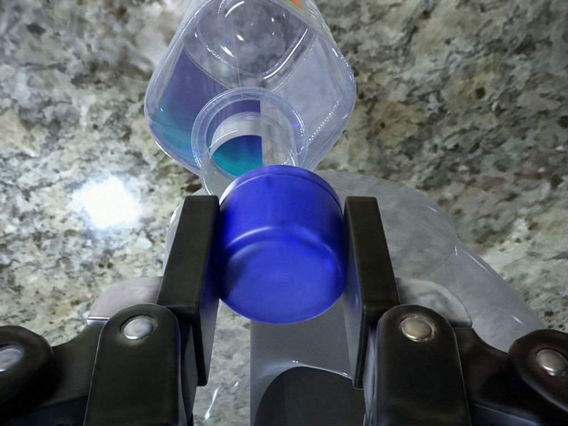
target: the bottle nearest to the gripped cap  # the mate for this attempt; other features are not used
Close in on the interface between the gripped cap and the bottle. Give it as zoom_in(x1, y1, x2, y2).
zoom_in(130, 50, 410, 330)
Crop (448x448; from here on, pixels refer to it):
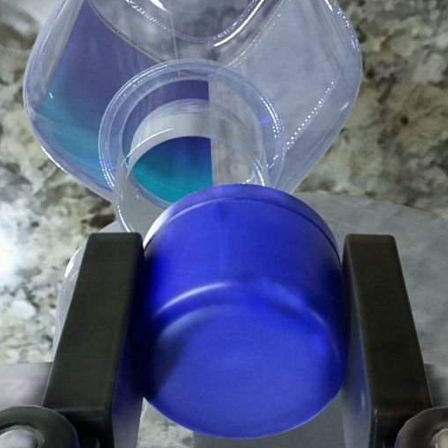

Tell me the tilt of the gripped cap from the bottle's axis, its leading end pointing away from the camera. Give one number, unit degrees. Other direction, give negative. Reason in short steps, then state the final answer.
If it were straight, the gripped cap would be seen about 32° from end-on
It's seen about 37° from end-on
Its back end leans 37 - 32 = 5° away from the camera, so its leading end points towards the camera
So: -5

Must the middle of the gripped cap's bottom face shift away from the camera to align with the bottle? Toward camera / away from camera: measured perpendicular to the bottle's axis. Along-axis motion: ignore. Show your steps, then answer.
Leading end at x=240, y=268, bottle at x=192, y=199
Gap along the axis ≈ 9.5 mm
Pushed straight on, it lands at x=237, y=237
Its miss has a component of 40.0 px away from the camera
Scale that way ≈ 5.47 px/mm
Offset = 40.0 / 5.47 = 7.3 mm
So: no
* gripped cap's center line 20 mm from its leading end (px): x=239, y=356
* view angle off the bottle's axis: 27°
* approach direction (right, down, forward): [-0.05, -0.52, 0.85]
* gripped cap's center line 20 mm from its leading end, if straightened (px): x=247, y=346
